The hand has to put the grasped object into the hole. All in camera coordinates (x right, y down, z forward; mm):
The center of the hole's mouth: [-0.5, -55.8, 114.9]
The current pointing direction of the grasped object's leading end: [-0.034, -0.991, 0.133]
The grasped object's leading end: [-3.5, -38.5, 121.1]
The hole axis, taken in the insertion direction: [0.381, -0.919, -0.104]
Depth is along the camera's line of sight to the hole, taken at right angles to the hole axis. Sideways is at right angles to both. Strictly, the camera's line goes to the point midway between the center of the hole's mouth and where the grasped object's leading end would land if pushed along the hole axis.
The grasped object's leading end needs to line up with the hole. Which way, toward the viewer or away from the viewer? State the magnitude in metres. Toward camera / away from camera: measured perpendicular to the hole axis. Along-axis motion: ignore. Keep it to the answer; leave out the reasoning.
Toward, 0.0037 m
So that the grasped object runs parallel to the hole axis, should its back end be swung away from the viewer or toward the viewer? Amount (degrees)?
Away, 18.1°
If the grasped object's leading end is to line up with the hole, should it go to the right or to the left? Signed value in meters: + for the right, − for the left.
-0.0045
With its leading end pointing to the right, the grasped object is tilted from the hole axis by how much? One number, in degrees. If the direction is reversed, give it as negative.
-21.7
